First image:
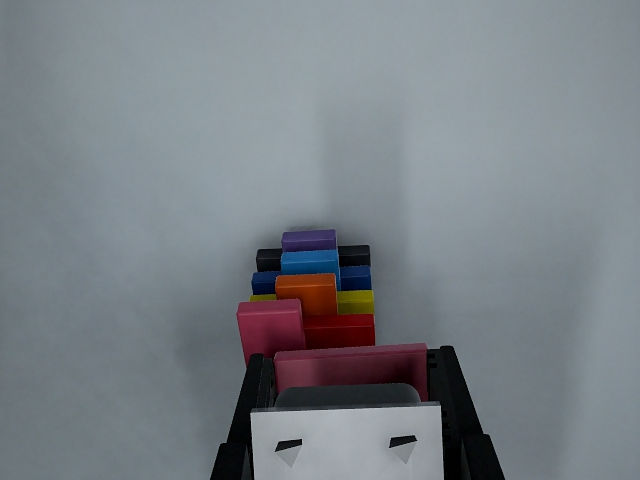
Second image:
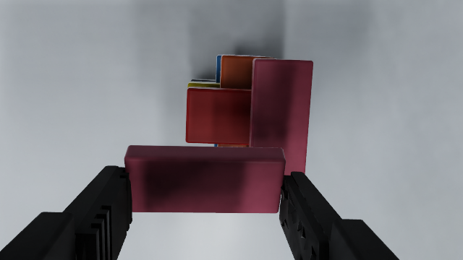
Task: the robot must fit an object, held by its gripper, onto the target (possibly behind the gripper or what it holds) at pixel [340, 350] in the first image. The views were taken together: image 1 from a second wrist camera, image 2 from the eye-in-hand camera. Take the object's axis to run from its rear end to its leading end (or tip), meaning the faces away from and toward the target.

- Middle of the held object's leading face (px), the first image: (353, 378)
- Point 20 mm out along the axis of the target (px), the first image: (340, 392)
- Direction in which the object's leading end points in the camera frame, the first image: [0.04, -0.19, 0.98]
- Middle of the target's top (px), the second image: (218, 117)
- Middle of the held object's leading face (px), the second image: (205, 172)
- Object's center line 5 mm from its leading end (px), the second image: (205, 184)
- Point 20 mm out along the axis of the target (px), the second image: (220, 129)
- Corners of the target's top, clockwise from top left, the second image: (186, 87), (253, 90), (249, 146), (184, 143)
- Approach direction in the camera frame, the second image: [-0.07, -0.22, 0.97]
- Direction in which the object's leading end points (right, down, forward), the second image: [-0.04, -0.53, 0.85]
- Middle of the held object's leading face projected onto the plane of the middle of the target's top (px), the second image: (205, 148)
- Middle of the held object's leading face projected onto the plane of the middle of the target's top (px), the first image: (351, 321)
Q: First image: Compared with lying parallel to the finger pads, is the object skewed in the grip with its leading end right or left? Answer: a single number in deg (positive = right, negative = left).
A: 0
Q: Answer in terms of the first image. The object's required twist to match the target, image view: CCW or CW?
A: CW
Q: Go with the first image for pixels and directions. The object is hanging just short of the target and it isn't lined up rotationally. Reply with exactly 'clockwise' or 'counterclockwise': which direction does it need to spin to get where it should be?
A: clockwise
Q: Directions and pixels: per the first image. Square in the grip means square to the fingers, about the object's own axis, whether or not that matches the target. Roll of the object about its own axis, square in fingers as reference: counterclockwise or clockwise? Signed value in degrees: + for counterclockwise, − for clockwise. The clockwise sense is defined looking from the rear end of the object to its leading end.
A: +1
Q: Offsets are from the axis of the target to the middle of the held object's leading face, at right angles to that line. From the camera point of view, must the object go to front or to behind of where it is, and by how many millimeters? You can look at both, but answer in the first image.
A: To behind, 11.7 mm
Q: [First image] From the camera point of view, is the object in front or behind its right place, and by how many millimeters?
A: In front, 11.7 mm
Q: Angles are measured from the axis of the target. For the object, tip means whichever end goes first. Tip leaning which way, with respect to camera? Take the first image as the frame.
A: Away from the camera.
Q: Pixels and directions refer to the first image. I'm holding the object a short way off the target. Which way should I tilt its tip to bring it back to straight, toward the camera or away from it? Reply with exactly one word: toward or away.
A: toward
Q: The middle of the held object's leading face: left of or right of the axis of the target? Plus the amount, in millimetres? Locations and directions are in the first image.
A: Right, 3.6 mm
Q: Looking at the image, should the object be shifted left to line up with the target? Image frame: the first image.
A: Yes
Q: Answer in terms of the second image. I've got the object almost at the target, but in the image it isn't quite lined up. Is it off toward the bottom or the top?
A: bottom
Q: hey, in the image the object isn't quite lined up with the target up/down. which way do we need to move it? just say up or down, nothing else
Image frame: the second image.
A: up
